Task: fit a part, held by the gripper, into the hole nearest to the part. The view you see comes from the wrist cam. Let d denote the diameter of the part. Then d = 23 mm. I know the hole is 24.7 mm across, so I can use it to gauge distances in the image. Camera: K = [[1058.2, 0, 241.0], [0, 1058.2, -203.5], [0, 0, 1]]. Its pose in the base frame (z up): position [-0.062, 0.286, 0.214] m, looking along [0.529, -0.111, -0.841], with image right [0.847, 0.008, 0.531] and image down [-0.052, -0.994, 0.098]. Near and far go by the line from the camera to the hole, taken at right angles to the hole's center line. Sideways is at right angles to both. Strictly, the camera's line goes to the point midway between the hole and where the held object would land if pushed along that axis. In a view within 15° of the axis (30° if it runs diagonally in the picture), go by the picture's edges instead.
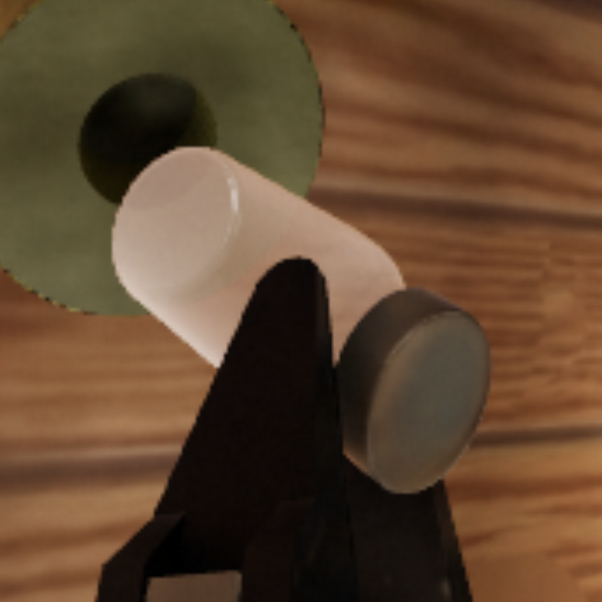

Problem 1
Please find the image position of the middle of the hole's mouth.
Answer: [149, 141]
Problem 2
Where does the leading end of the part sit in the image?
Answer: [175, 220]
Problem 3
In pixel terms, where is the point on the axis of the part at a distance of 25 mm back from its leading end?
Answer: [281, 294]
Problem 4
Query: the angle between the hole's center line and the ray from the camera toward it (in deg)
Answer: 26
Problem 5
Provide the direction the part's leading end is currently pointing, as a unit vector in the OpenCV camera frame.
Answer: [-0.59, -0.06, 0.80]
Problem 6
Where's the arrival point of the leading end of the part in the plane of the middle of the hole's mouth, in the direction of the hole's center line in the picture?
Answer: [141, 135]
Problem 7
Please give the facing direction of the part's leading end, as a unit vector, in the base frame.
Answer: [-0.07, -0.04, -1.00]
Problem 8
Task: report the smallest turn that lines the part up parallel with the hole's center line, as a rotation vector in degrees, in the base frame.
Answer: [1, -22, 1]
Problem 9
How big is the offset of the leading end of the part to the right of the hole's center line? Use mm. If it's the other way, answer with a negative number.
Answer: -0.7
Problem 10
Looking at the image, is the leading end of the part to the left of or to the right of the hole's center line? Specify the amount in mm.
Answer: 0.7 mm left
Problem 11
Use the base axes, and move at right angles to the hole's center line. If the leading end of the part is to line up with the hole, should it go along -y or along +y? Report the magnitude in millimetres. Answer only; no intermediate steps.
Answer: 1.3 mm -y
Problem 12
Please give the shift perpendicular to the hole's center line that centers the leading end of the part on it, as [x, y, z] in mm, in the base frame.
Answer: [1.2, -1.3, 0.4]
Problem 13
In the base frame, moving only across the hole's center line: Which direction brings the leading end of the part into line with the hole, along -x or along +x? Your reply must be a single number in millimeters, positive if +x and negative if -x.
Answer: 1.2
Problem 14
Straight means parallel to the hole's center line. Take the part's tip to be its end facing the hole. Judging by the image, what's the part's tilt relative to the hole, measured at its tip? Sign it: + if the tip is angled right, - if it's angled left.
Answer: -21°
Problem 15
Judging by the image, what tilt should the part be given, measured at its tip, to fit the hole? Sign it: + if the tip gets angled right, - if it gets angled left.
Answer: 21°
